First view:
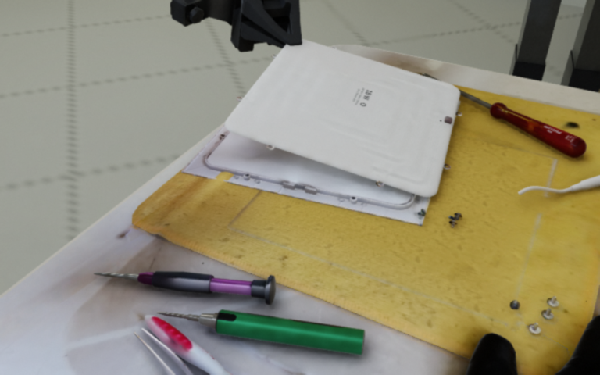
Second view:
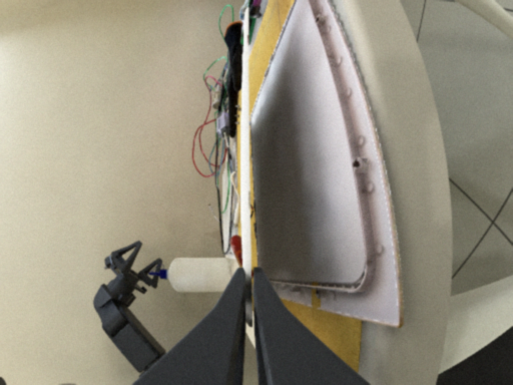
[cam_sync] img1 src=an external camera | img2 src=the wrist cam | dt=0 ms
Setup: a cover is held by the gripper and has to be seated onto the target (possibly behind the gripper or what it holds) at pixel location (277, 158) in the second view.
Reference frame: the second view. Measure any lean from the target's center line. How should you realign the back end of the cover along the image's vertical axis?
Tilt it up
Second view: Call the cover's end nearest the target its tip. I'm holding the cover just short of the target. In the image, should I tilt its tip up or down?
Down
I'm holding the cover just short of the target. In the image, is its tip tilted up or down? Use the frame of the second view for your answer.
Up
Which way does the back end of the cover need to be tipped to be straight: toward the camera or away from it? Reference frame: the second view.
The back end needs to be tipped toward the camera.
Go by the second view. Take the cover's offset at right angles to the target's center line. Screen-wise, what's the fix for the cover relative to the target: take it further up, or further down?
Take it further up on the screen.
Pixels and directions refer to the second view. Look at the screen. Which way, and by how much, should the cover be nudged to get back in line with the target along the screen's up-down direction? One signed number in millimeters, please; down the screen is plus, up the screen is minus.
-18.2 mm
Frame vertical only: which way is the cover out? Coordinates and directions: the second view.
Toward the bottom
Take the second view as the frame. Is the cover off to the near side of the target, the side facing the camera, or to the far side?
far
